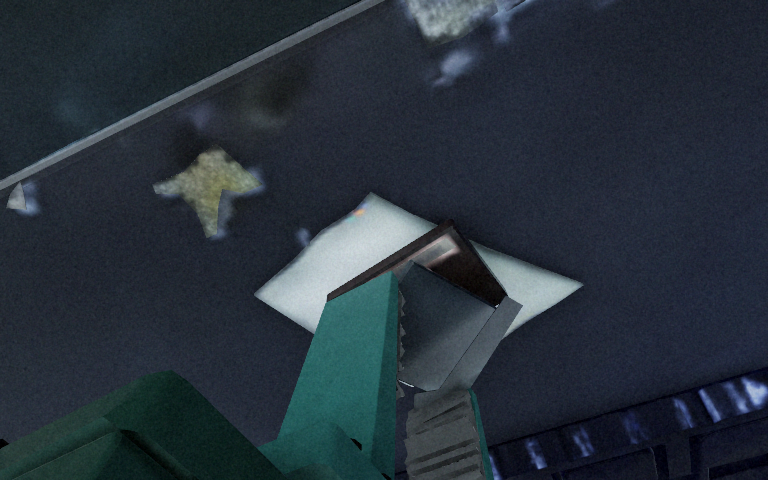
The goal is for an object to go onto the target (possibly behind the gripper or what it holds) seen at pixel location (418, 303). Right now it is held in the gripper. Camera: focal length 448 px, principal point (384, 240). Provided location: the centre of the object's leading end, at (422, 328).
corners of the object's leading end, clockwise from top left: (410, 257), (494, 304), (433, 391), (346, 353)
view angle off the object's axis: 34°
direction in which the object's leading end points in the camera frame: [-0.20, -0.32, 0.93]
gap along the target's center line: 13.3 mm
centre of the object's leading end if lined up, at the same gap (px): (422, 329)
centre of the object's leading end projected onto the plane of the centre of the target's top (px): (417, 301)
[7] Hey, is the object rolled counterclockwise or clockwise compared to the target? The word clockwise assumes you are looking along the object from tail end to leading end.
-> counterclockwise
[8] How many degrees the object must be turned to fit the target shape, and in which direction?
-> 19° clockwise
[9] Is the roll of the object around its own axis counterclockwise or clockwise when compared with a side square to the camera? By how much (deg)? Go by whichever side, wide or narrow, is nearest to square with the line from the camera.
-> counterclockwise, 30°
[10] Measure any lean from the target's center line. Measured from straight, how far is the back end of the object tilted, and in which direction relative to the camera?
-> 13°, toward the camera
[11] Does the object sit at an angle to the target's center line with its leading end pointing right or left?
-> left
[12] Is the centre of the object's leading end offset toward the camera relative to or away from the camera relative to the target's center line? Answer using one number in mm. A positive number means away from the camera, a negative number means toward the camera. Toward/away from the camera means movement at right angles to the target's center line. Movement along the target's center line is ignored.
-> -0.6
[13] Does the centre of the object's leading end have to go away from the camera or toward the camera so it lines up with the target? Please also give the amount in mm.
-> away, 0.6 mm
